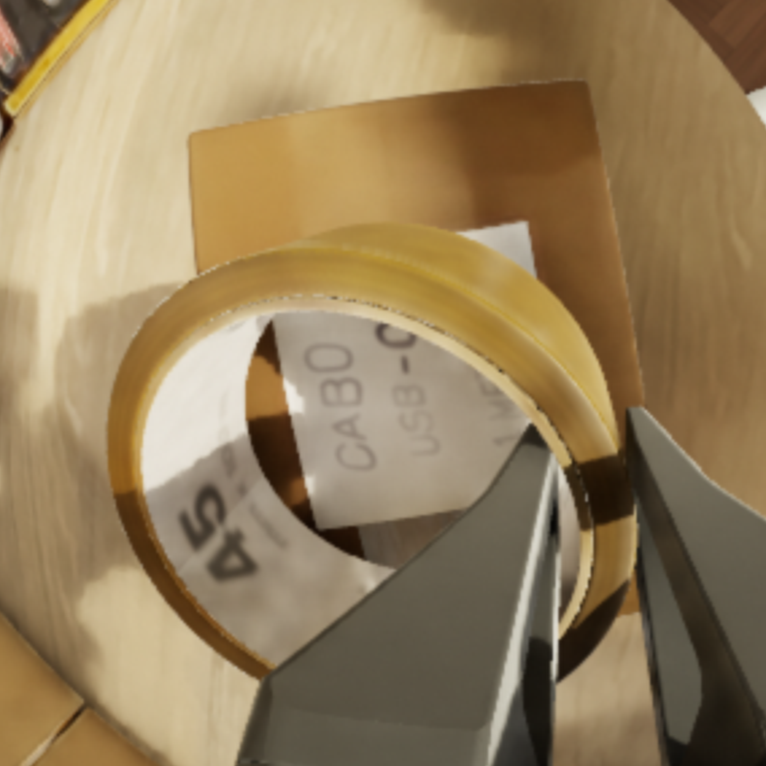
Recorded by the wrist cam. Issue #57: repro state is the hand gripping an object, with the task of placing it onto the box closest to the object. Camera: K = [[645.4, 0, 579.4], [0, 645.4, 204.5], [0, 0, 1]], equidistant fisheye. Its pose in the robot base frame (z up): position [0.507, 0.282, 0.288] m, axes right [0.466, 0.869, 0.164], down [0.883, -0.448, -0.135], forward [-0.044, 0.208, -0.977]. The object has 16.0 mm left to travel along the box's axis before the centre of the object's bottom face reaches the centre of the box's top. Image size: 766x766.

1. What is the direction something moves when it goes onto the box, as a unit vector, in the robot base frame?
[0.00, 0.00, -1.00]
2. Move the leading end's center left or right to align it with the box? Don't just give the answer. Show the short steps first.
Leading end at (399, 432), box at (420, 393)
Gap along the axis ≈ 16.0 mm
Pushed straight on, it lands at (406, 419)
Its miss has a component of 14.0 px left
Scale that way ≈ 4.04 px/mm
Offset = 14.0 / 4.04 = 3.5 mm
Answer: Right
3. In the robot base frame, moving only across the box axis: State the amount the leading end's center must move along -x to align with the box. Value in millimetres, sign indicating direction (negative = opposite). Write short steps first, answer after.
Move right ≈ 3.5 mm, along [0.47, 0.88, 0.00]
Move toward the bottom of the picture ≈ -6.5 mm, along [0.88, -0.47, 0.00]
x: 3.5 × 0.47 + -6.5 × 0.88 = -4.1 mm
Answer: 4.1
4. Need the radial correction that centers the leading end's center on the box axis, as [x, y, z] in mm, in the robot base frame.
[-4.1, 6.1, 0.0]
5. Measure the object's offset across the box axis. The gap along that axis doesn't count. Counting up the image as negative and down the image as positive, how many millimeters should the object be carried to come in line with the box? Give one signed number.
-6.5 mm
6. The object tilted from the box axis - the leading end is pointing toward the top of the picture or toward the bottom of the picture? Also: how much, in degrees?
Up, 11 degrees
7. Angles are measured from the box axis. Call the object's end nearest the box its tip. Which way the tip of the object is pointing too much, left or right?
It points too much to the right.
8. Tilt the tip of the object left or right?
Left
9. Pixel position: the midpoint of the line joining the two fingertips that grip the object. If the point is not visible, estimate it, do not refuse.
(590, 435)
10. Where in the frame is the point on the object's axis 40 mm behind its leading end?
(348, 525)
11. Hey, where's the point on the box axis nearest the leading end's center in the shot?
(414, 404)
